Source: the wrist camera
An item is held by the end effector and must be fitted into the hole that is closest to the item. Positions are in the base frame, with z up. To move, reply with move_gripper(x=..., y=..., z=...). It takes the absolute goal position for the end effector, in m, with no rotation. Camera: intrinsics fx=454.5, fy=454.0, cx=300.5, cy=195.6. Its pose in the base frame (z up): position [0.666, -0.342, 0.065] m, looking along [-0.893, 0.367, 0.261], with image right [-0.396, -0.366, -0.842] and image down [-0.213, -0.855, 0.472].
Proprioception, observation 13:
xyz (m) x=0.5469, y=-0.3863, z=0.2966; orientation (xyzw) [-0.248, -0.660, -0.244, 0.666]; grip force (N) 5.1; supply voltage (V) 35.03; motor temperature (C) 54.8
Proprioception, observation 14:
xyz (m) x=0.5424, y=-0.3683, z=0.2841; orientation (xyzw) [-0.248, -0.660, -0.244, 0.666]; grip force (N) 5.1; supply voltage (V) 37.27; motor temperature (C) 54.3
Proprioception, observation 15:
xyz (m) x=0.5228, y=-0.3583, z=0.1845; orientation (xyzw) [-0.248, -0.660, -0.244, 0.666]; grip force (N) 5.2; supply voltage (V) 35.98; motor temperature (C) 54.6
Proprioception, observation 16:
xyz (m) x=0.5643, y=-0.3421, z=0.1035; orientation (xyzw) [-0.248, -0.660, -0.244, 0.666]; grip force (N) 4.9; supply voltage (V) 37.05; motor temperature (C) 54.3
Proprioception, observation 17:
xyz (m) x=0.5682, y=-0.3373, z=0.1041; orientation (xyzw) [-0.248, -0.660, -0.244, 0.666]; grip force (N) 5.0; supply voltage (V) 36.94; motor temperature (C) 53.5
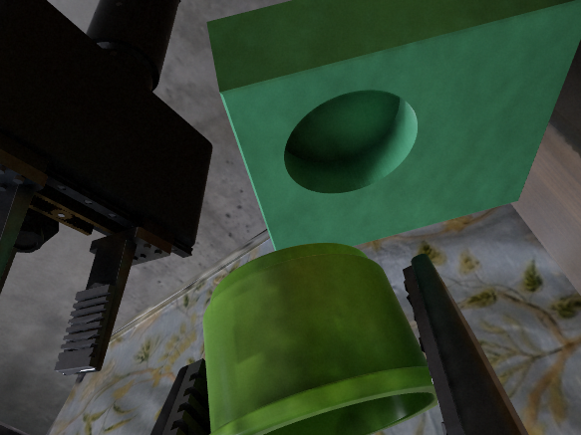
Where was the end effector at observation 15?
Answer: x=0.5228, y=-0.3583, z=0.1845

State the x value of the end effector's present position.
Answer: 0.5682 m
